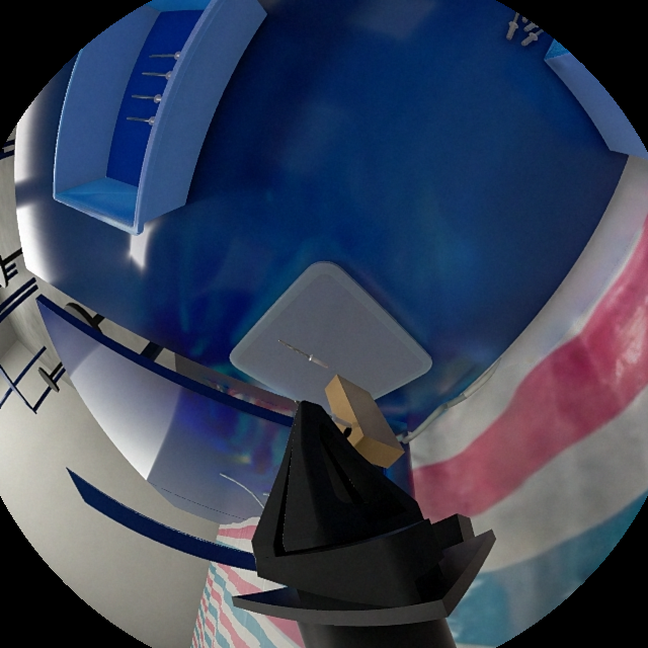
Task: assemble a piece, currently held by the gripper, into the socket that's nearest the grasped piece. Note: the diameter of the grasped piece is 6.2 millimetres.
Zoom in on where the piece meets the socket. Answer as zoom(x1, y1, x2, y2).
zoom(280, 380, 390, 490)
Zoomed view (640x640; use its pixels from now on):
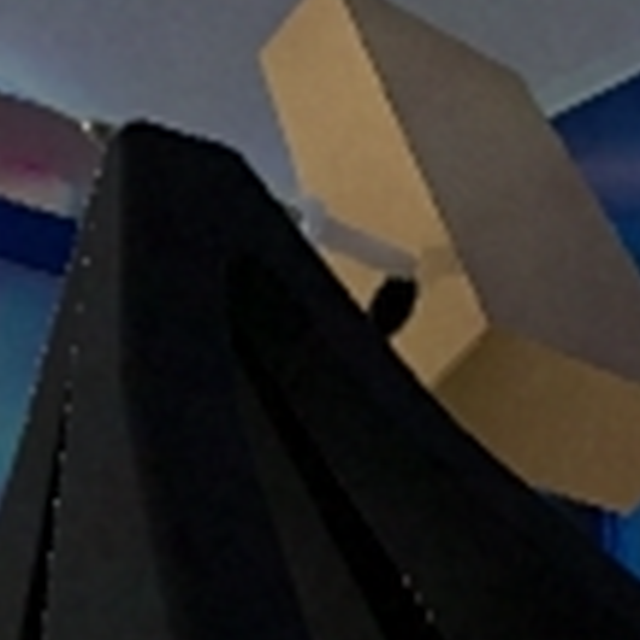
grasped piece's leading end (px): (412, 268)
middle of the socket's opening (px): (392, 304)

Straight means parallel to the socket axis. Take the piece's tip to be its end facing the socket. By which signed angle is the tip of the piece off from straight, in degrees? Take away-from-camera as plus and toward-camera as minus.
+13°

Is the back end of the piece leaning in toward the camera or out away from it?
toward
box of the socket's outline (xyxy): [371, 274, 414, 333]

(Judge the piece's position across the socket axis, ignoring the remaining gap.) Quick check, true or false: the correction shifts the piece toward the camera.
False

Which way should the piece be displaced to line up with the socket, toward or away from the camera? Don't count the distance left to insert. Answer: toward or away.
away
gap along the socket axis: 2.0 mm

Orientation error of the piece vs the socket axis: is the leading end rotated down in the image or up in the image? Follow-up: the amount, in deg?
up, 1 degree
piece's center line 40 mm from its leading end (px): (137, 148)
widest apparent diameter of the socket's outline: 64 px
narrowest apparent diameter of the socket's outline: 36 px
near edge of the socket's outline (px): (409, 312)
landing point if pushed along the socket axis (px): (425, 274)
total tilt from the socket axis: 13 degrees
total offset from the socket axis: 5.6 mm
